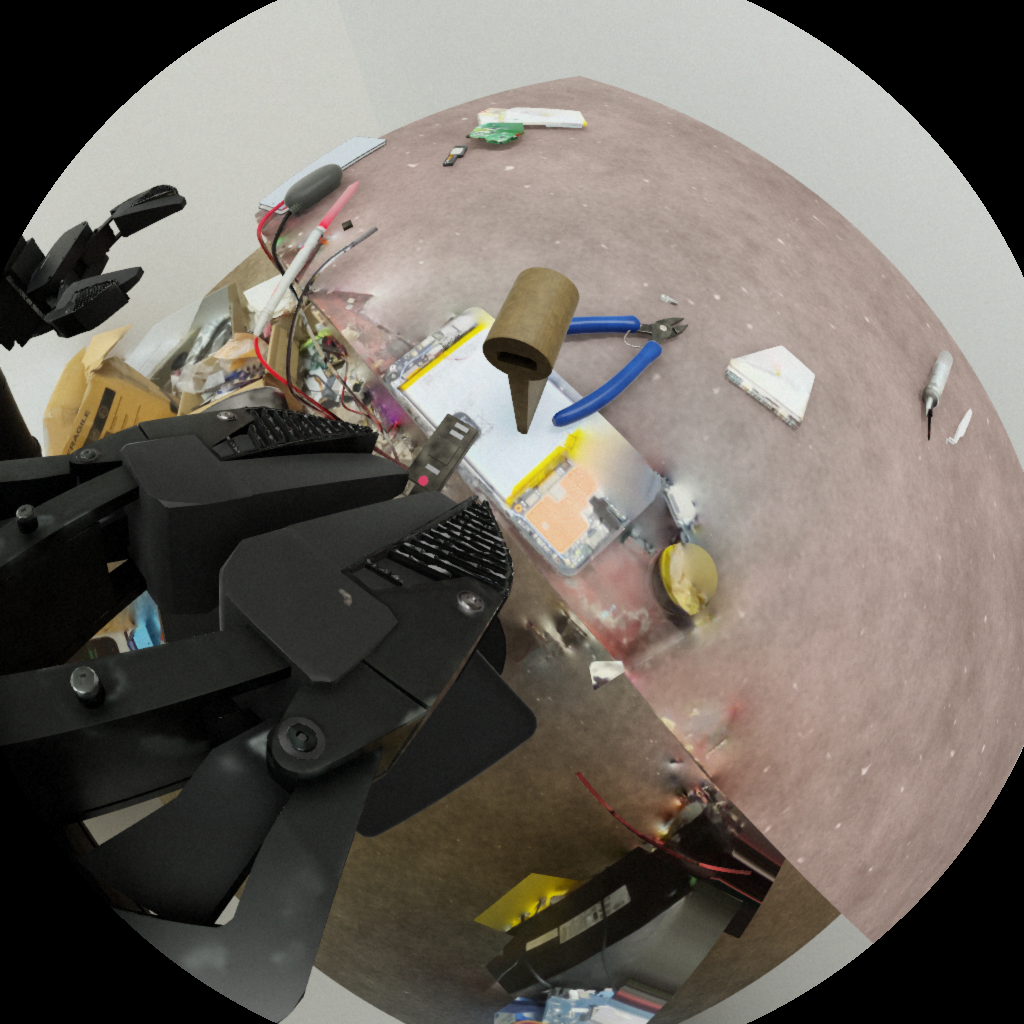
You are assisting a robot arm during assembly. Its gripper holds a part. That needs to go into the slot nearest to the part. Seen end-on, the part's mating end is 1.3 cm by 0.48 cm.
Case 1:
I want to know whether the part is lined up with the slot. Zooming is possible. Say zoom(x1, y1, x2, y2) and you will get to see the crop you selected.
zoom(360, 240, 630, 510)
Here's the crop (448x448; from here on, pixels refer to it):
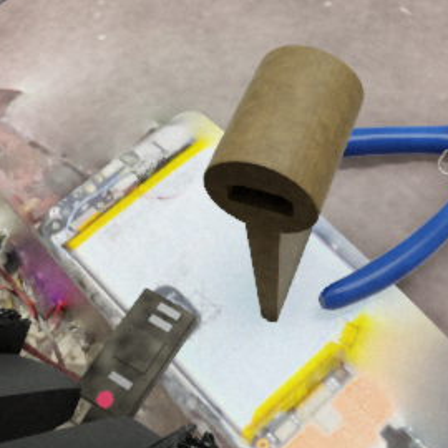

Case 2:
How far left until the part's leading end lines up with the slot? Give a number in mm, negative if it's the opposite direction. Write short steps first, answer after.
Leading end at (172, 304), slot at (259, 199)
Gap along the axis ≈ 31.0 mm
Pushed straight in, it lands at (226, 184)
Its miss has a component of 36.4 px left
Scale that way ≈ 4.5 px/mm
Offset = 36.4 / 4.5 = 8.1 mm
Answer: -8.1

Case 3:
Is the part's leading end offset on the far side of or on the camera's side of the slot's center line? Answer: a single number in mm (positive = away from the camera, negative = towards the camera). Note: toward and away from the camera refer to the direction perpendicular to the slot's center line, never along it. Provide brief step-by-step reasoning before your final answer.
Leading end at (172, 304), slot at (259, 199)
Gap along the axis ≈ 31.0 mm
Pushed straight in, it lands at (226, 184)
Its miss has a component of 0.6 px towards the camera
Scale that way ≈ 2.23 px/mm
Offset = 0.6 / 2.23 = 0.3 mm
Answer: -0.3

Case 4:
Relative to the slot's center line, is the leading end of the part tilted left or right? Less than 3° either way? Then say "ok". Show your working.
Leading end at (172, 304)
20 mm back along its center line: (116, 384)
If it were straight, that would be at (135, 392)
The difference has a component of 20.6 px left
At about 4.99 px/mm, that's 20.6 / 4.99 = 4.1 mm
Its back end leans asin(4.1 / 20) = 12° that way, so its leading end points right
Answer: right

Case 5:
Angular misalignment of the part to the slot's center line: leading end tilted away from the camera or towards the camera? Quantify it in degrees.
towards, 4°

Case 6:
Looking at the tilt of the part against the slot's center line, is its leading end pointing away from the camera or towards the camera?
towards
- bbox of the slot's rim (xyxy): [226, 185, 293, 216]
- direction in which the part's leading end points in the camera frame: [0.54, -0.83, 0.13]
